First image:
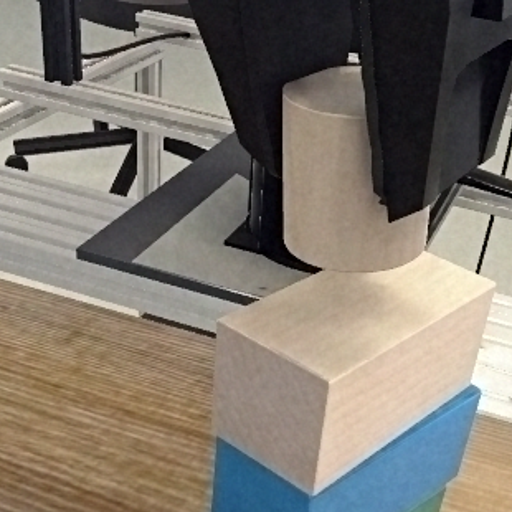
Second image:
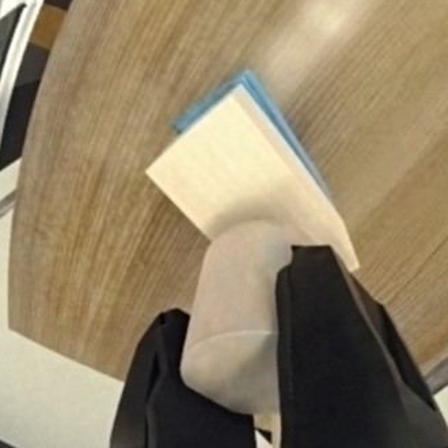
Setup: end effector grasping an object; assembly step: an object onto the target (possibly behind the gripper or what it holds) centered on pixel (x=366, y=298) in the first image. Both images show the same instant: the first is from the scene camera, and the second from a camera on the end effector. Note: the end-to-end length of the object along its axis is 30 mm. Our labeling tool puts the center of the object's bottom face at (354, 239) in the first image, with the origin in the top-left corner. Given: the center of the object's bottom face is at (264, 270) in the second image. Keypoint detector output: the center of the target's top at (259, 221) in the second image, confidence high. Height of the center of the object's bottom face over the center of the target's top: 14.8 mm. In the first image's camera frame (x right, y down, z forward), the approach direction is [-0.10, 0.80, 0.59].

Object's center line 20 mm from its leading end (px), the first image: (358, 143)
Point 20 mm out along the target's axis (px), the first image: (380, 212)
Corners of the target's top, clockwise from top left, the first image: (215, 317), (394, 234), (498, 282), (328, 383)
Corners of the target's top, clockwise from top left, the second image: (140, 170), (231, 94), (362, 269), (280, 314)
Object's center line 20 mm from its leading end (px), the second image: (261, 337)
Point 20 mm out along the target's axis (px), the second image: (256, 265)
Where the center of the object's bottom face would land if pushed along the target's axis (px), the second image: (265, 237)
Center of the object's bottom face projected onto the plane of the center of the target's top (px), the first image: (345, 303)
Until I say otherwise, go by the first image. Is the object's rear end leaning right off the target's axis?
No
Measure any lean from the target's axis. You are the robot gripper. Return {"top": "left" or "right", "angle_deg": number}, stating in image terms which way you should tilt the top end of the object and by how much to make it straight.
{"top": "right", "angle_deg": 5}
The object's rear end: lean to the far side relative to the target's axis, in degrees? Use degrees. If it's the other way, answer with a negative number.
-1
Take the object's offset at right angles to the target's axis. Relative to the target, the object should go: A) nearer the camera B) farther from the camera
B
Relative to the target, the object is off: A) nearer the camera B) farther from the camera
A
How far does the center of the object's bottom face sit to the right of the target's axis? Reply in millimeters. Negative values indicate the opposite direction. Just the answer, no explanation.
-4.3
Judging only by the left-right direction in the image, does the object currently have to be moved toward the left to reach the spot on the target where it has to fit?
No
